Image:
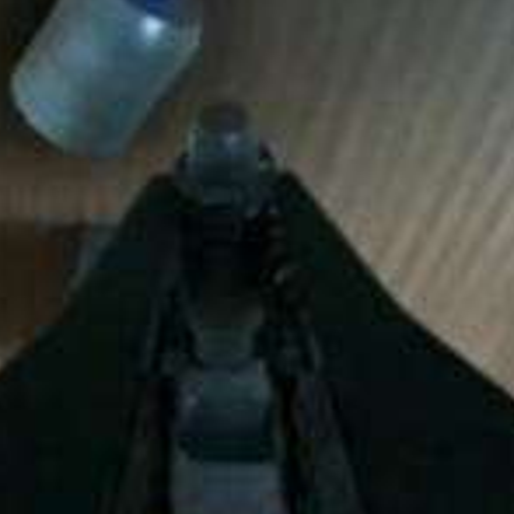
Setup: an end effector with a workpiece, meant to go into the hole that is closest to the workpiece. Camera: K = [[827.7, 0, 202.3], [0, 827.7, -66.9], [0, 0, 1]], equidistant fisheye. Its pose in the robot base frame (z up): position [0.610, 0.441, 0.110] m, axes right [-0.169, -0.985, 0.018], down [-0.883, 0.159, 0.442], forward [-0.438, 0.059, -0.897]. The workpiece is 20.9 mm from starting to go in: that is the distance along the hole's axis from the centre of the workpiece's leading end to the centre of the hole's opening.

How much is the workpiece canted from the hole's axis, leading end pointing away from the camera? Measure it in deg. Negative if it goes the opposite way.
9
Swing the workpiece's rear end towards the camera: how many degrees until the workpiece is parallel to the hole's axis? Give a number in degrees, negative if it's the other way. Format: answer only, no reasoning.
-9
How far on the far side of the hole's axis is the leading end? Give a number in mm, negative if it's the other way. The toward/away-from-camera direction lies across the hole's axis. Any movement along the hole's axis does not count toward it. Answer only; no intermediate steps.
2.1
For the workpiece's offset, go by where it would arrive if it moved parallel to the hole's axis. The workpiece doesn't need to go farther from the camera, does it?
No, it doesn't.
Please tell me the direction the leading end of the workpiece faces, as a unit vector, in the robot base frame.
[-0.98, 0.15, -0.14]
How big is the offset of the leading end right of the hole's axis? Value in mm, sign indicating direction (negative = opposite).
-3.8
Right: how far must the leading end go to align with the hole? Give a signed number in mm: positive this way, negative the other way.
3.8
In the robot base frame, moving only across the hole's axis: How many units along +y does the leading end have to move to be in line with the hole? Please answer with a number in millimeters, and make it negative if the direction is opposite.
-3.2
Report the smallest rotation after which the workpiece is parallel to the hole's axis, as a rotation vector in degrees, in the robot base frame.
[2, 8, -5]
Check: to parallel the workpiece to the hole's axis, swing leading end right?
No
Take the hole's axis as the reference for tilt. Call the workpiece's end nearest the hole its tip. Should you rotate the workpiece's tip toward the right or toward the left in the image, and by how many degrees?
Toward the left, 4°
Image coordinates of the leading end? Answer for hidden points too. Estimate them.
(223, 340)
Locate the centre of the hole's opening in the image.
(233, 430)
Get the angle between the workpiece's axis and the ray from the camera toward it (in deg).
27
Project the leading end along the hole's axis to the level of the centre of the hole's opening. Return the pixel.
(210, 415)
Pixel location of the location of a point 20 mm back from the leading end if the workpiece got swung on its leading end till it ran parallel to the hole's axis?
(238, 245)
